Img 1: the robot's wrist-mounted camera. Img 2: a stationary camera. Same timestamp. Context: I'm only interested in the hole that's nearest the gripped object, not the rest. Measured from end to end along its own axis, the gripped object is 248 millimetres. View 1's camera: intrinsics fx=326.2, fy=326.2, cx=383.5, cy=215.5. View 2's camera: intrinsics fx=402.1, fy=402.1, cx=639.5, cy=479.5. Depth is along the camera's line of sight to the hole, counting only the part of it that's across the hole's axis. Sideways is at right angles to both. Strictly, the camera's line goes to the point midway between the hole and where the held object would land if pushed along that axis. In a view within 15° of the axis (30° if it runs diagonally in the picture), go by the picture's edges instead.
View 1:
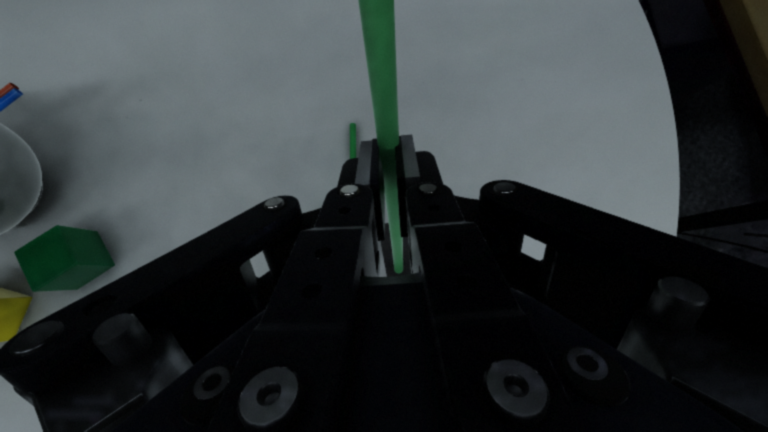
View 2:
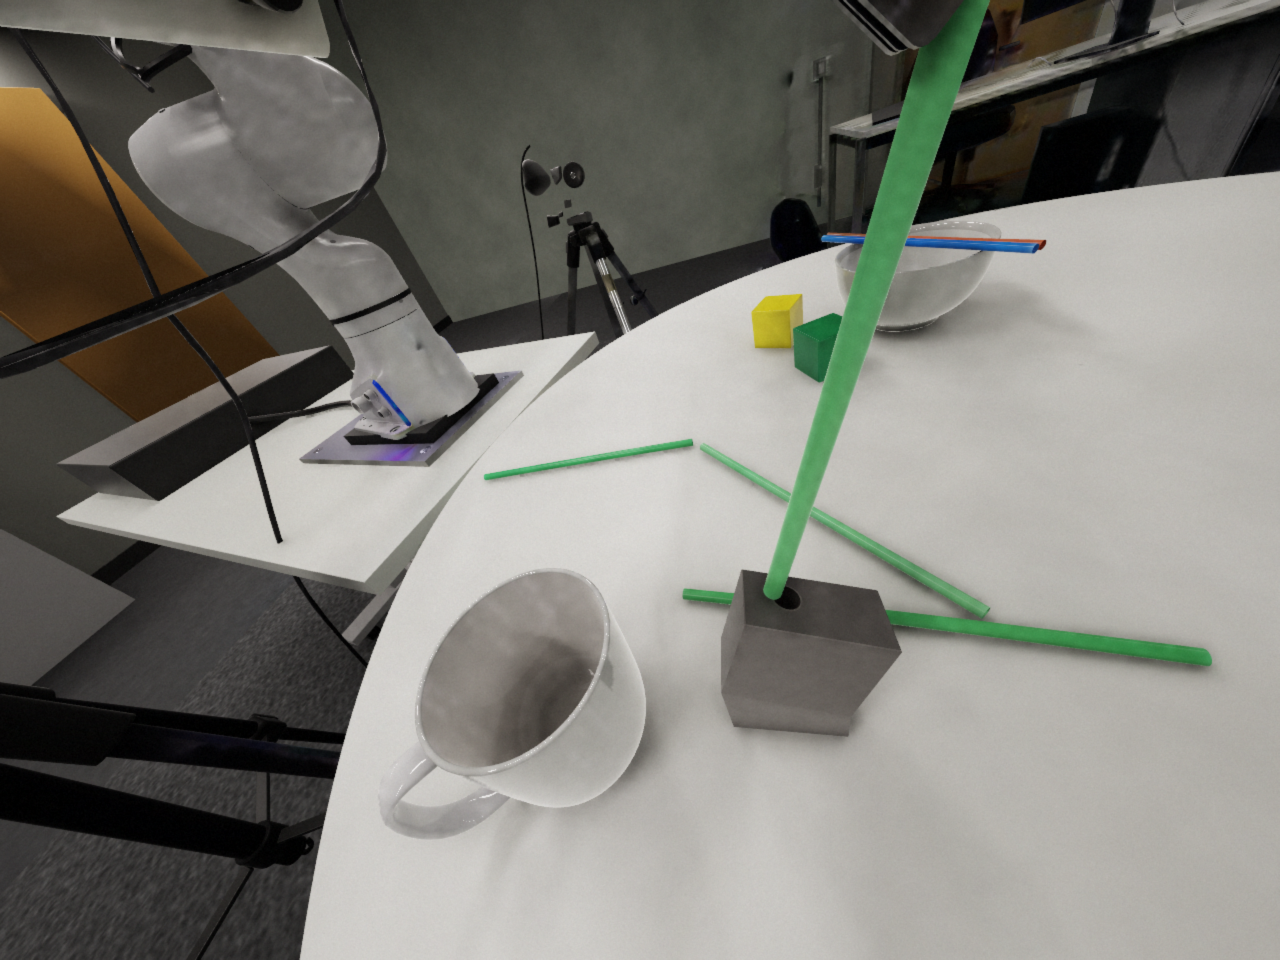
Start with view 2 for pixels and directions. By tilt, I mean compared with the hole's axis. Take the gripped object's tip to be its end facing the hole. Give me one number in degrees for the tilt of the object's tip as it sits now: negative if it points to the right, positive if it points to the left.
-1.6°
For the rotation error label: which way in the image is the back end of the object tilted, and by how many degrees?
Left, 1.6°
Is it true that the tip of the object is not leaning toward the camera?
Yes
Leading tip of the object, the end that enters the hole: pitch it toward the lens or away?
Toward the lens
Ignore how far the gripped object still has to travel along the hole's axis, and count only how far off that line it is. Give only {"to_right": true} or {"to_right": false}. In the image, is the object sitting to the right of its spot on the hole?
{"to_right": false}
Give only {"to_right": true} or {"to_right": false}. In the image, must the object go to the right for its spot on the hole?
{"to_right": true}
